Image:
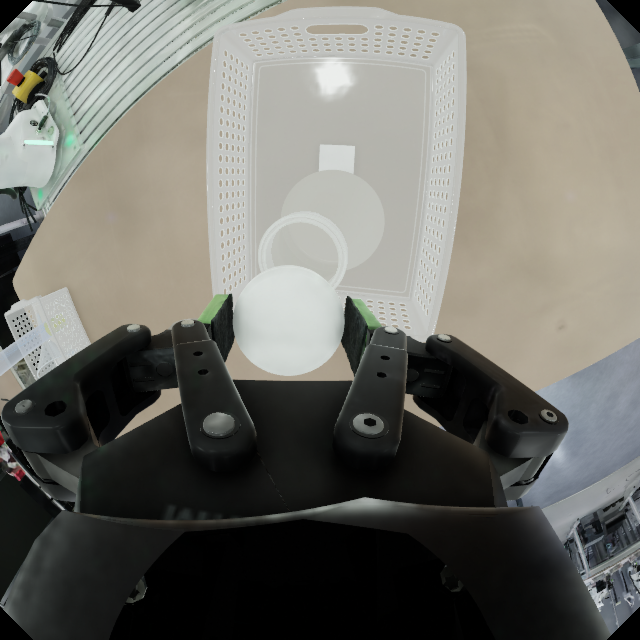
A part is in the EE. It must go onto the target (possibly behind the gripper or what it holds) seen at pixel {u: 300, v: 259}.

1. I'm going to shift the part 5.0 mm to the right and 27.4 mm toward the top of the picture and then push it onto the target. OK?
No. Tilt the part's tail end 14° to the left and 11° toward the bottom of the picture, pivoting on its leading end. Then make that move, and guide it straight on.
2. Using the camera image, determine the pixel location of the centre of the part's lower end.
[288, 317]
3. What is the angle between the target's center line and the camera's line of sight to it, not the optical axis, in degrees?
19
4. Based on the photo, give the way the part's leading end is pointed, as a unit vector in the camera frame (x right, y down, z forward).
[-0.11, -0.26, 0.96]
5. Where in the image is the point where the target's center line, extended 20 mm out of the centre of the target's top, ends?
[291, 271]
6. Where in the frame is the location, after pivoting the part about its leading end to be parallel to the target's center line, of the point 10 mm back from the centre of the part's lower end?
[283, 327]
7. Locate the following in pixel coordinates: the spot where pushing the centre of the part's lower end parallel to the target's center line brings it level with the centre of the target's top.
[292, 309]
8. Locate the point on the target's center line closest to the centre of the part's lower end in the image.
[296, 265]
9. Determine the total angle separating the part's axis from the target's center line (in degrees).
18
